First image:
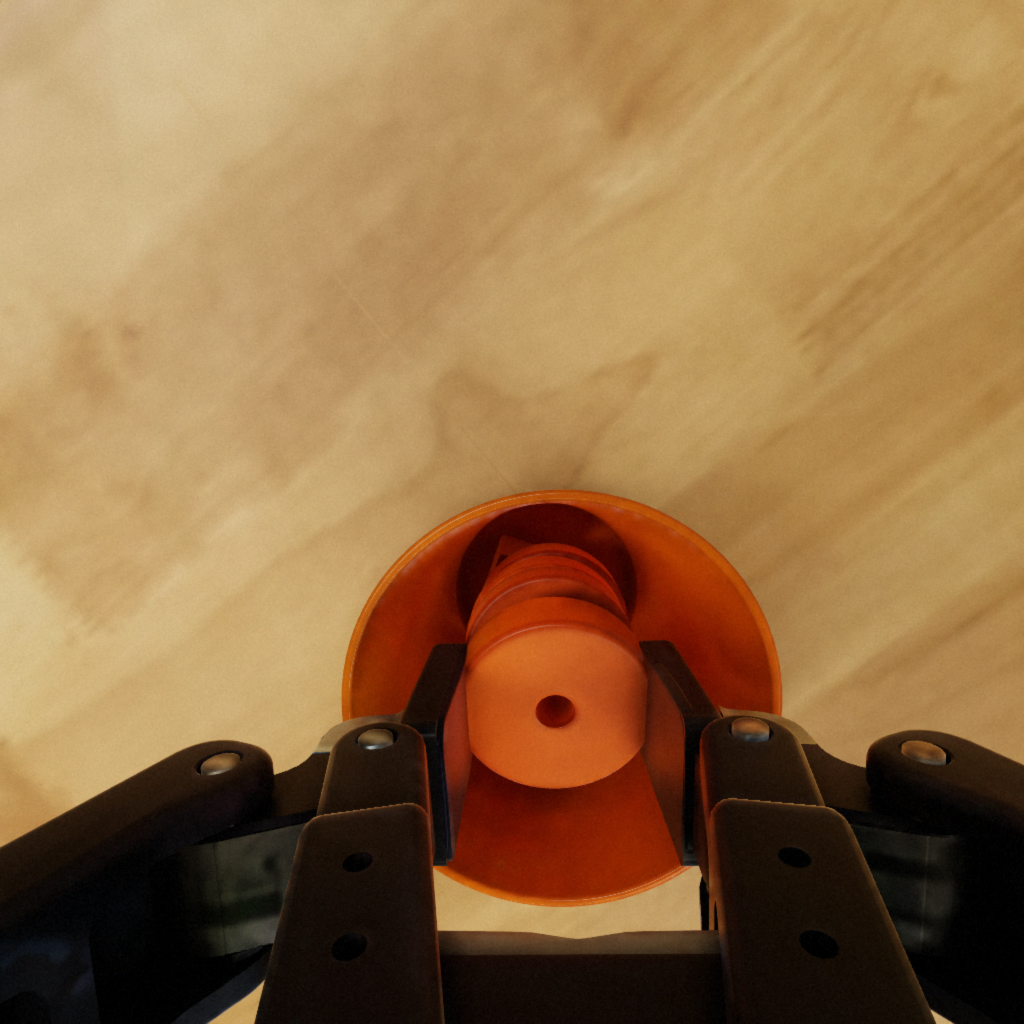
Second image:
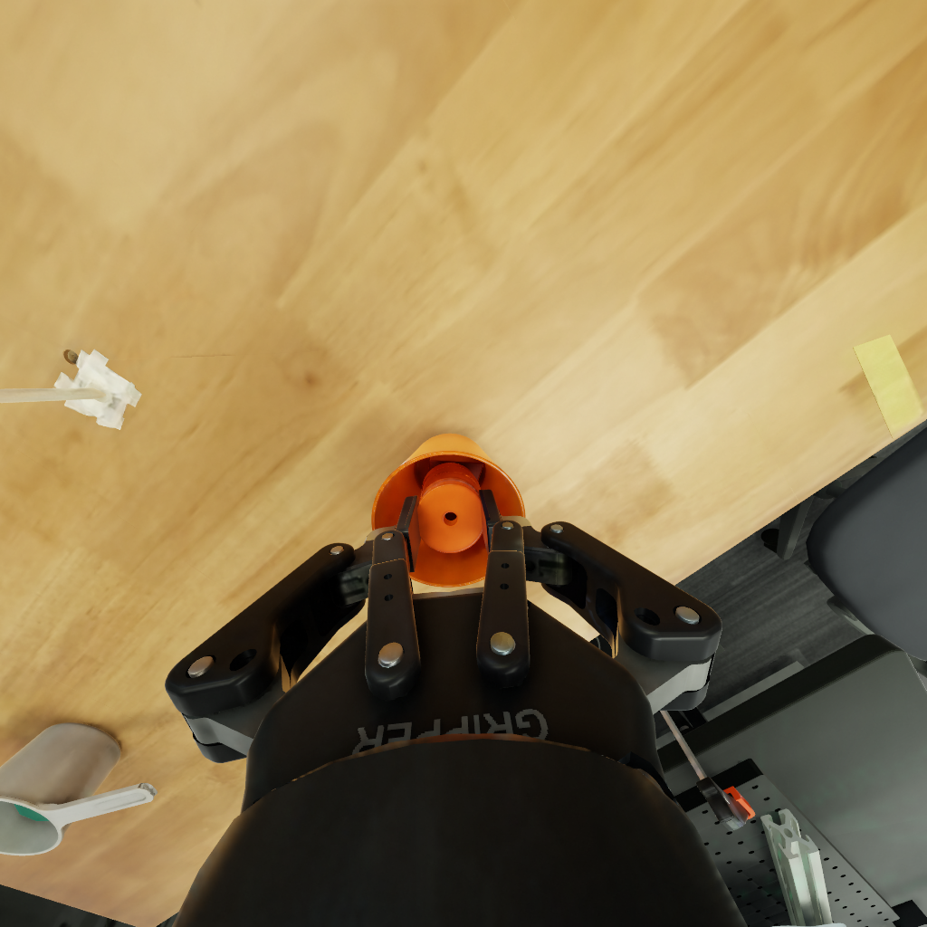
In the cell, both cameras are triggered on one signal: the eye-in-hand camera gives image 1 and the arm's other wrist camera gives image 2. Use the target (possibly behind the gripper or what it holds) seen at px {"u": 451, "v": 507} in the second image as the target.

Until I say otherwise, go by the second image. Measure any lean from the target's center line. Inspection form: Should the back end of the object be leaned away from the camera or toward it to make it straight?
The back end should be leaned 13.1° away from the camera.
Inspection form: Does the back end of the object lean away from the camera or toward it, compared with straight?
The back end leans 13.1° toward the camera.
